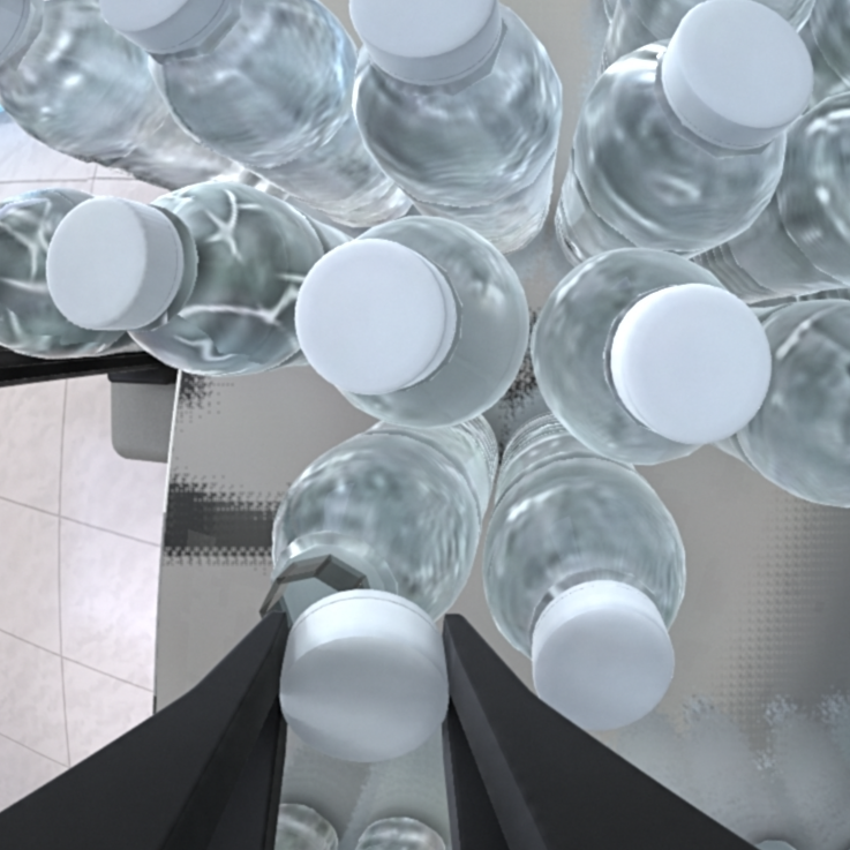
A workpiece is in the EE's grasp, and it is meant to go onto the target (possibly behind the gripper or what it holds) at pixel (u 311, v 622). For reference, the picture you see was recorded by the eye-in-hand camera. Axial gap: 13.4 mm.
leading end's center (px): (365, 655)
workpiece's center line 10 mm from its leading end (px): (364, 689)
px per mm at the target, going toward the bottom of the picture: 4.4
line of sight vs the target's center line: 31°
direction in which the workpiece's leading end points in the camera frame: [-0.02, -0.31, 0.95]
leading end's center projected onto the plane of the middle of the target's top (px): (381, 624)
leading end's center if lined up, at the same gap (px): (289, 651)

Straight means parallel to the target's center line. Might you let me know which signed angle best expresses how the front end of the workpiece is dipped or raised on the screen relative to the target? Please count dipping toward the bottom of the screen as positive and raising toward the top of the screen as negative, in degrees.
-8°

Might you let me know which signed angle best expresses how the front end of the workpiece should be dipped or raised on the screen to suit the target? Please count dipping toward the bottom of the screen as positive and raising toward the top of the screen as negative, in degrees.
+8°

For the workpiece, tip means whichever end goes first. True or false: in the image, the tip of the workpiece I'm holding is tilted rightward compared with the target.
False
